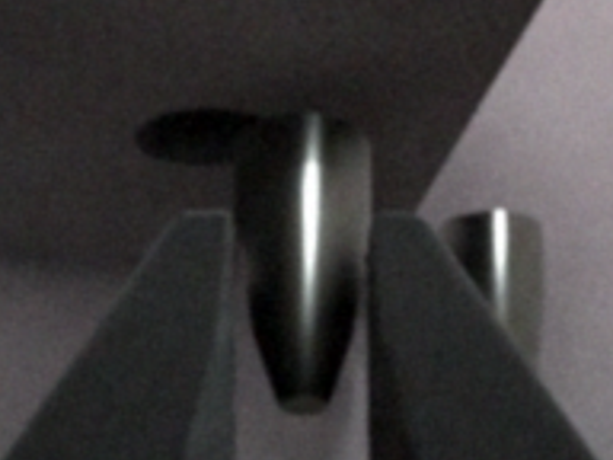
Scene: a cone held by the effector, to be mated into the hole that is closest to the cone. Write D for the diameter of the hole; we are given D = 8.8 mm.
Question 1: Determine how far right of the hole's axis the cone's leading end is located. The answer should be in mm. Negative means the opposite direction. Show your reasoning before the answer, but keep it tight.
Leading end at (301, 141), hole at (206, 138)
Gap along the axis ≈ 2.0 mm
Pushed straight in, it lands at (300, 110)
Its miss has a component of 94.8 px right
Scale that way ≈ 16.59 px/mm
Offset = 94.8 / 16.59 = 5.7 mm
Final answer: 5.7
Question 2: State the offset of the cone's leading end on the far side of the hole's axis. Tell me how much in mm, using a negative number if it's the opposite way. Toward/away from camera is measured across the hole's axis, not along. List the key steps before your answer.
Leading end at (301, 141), hole at (206, 138)
Gap along the axis ≈ 2.0 mm
Pushed straight in, it lands at (300, 110)
Its miss has a component of 25.2 px closer to the camera
Scale that way ≈ 6.73 px/mm
Offset = 25.2 / 6.73 = 3.7 mm
Final answer: -3.7
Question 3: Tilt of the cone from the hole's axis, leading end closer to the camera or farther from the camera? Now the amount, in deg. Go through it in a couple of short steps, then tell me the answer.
If it were straight, the cone would be seen about 67° from end-on
It's seen about 62° from end-on
Its tail end leans 67 - 62 = 5° closer to the camera, so its leading end points farther from the camera
Final answer: Farther, 5 deg
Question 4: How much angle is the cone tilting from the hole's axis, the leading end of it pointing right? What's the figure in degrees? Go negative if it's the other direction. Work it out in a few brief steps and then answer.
Leading end at (301, 141)
10 mm back along its center line: (303, 301)
If it were straight, that would be at (307, 307)
The difference has a component of 4.2 px left
At about 17.81 px/mm, that's 4.2 / 17.81 = 0.2 mm
Its tail end leans asin(0.2 / 10) = 1° that way, so its leading end points right
Final answer: 1
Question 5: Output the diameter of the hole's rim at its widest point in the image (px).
143 px
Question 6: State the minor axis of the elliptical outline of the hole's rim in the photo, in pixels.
57 px
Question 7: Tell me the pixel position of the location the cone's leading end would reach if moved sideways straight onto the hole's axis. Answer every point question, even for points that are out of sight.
(206, 168)
